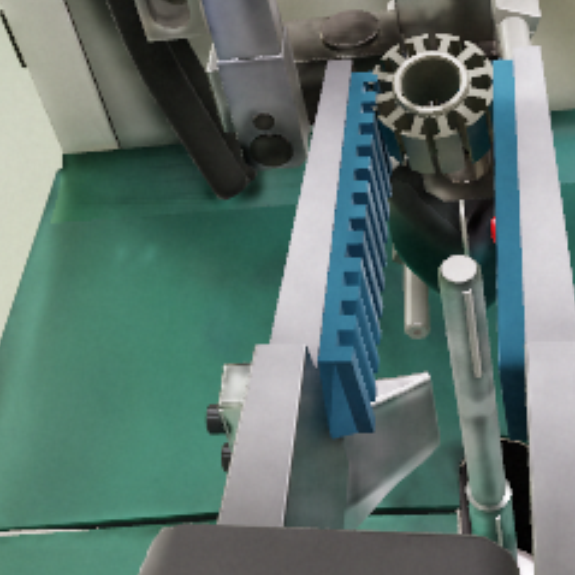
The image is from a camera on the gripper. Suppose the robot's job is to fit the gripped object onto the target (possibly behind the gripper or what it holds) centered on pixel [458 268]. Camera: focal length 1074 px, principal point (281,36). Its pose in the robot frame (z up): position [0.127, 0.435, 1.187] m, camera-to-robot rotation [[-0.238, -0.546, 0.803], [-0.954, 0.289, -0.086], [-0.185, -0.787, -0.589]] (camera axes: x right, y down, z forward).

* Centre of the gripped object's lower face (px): (439,124)
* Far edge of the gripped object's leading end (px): (432,76)
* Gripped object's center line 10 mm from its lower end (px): (431,86)
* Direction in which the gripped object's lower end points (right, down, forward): [0.23, 0.59, 0.77]
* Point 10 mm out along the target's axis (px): (453,228)
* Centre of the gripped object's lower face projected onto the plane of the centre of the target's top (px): (462,295)

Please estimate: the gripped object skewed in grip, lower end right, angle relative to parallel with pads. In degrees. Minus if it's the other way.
0

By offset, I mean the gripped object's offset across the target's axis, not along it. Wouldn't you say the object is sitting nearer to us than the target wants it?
Yes

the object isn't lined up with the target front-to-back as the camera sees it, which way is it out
forward, toward the camera

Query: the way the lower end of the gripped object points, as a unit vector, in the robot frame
[0.24, -0.11, -0.96]

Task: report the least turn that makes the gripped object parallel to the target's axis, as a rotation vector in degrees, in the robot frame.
[7, 14, 0]

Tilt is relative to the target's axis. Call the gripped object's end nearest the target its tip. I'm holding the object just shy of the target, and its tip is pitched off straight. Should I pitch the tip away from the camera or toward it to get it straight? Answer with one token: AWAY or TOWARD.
TOWARD

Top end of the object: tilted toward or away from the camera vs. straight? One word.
toward

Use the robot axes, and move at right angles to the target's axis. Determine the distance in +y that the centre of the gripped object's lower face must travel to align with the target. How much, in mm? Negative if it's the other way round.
-2
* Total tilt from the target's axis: 15°
